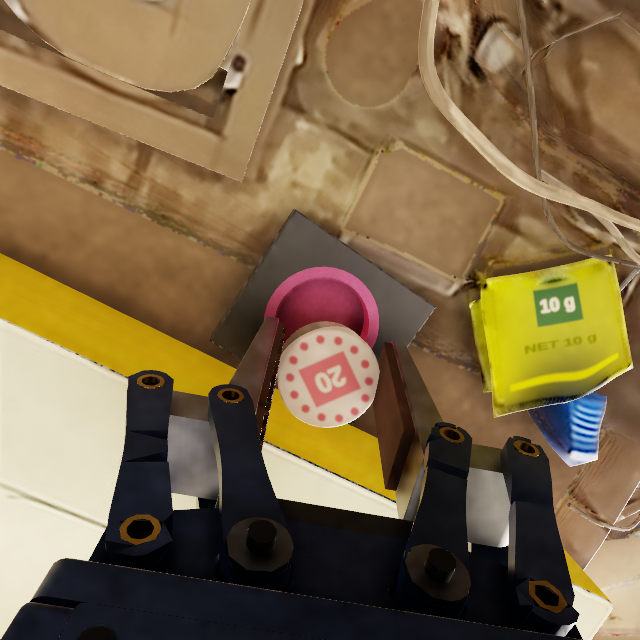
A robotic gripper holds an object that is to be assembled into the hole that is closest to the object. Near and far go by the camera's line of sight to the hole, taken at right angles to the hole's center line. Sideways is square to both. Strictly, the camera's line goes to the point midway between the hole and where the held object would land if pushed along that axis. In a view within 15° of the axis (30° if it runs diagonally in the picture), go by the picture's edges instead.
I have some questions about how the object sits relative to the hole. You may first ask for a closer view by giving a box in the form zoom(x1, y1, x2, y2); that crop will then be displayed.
zoom(200, 220, 470, 490)
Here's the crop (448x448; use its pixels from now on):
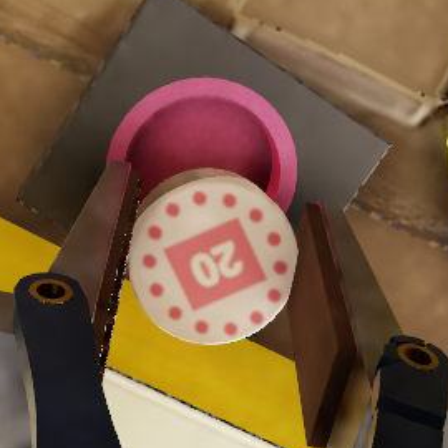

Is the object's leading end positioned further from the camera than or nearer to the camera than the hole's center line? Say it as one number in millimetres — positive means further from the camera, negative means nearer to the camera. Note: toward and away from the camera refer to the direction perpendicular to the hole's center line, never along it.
13

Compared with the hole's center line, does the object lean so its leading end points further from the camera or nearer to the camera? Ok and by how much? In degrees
further, 3°
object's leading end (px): (205, 245)
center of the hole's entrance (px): (202, 174)
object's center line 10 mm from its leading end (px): (211, 257)
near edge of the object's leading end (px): (173, 175)
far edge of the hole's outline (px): (233, 242)
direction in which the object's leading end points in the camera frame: [-0.11, -0.16, 0.98]
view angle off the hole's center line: 15°
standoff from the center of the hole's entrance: 9 mm
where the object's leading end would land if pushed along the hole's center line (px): (200, 232)
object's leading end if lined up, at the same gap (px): (207, 183)
